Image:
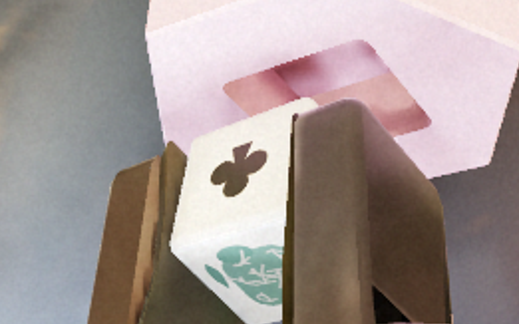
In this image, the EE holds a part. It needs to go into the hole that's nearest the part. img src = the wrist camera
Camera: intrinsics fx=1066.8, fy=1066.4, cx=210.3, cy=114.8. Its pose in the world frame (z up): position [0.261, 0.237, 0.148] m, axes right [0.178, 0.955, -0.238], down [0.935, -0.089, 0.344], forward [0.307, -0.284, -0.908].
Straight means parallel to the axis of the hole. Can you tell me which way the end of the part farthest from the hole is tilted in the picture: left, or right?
Left

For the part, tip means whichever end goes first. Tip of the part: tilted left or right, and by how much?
Right by 3.5°

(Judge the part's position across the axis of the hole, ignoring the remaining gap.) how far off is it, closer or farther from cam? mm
farther, 1.7 mm

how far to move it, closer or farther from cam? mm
closer, 1.7 mm

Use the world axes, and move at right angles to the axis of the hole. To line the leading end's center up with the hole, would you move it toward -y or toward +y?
+y

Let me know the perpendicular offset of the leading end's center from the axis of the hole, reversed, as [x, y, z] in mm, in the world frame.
[-0.5, 4.6, 0.4]

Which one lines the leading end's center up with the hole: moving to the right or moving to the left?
right

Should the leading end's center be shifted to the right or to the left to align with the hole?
right

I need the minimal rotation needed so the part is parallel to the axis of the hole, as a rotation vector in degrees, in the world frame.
[-1, 10, 1]

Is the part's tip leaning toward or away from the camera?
It's leaning away from the camera.

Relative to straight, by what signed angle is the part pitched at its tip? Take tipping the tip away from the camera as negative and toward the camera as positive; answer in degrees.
-9.1°
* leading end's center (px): [286, 158]
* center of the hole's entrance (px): [328, 105]
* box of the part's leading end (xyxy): [186, 89, 385, 218]
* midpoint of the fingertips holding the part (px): [278, 181]
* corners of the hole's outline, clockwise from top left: [215, 83], [363, 37], [437, 127], [298, 163]
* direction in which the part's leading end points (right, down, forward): [0.16, -0.72, 0.67]
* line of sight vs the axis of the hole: 55.4°
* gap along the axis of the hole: 0.62 cm
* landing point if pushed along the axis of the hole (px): [289, 112]
